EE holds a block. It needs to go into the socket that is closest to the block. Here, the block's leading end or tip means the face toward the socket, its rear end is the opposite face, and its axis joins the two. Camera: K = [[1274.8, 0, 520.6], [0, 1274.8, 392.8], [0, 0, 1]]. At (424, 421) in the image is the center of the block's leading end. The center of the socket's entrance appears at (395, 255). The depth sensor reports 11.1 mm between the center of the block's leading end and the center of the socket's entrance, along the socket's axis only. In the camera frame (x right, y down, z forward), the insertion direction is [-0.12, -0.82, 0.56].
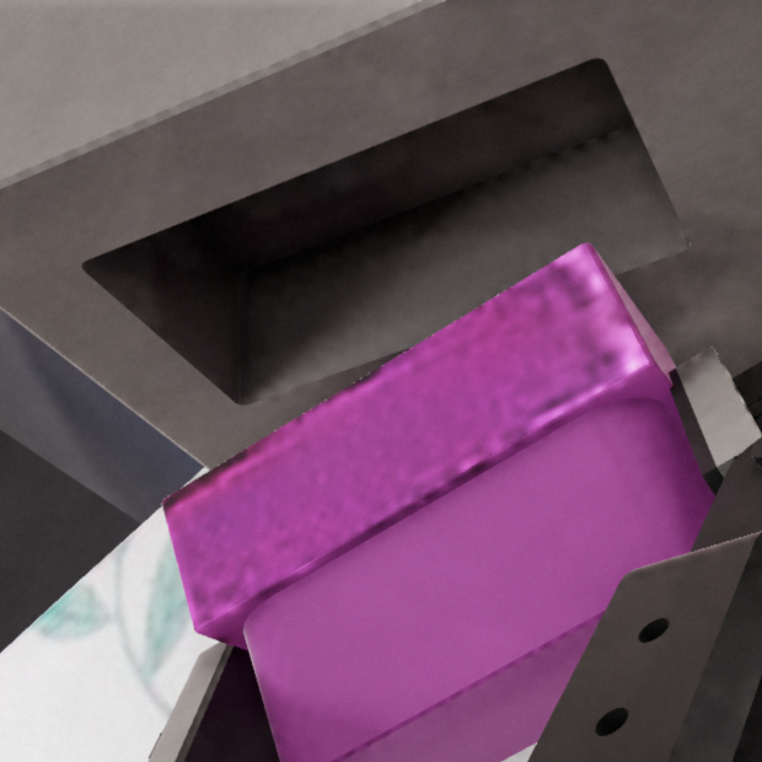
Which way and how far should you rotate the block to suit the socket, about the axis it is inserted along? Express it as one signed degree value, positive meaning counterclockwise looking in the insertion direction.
-3°
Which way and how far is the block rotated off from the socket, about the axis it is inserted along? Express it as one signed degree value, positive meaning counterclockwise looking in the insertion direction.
+3°
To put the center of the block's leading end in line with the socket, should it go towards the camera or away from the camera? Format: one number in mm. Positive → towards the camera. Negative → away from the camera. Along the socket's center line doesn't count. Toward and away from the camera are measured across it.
21.2
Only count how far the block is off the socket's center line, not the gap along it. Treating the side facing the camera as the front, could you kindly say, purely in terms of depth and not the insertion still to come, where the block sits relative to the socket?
Behind it
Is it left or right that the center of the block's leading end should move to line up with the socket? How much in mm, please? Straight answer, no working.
left, 1.7 mm
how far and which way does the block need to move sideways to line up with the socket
1.7 mm left
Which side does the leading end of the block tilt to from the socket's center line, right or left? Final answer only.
left
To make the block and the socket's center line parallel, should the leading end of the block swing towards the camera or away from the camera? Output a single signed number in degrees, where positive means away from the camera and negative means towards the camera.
1
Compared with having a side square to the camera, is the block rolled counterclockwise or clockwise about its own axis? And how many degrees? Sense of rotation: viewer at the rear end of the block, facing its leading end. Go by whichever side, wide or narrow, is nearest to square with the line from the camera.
counterclockwise, 16°
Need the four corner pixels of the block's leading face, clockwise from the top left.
(157, 501), (588, 238), (667, 349), (293, 568)
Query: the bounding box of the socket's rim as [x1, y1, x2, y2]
[76, 54, 692, 407]
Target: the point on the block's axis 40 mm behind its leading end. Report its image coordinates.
(534, 690)
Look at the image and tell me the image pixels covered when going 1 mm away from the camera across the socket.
5.3
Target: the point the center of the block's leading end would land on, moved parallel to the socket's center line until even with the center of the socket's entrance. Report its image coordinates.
(418, 355)
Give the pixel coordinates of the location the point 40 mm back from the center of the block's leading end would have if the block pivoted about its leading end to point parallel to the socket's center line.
(452, 708)
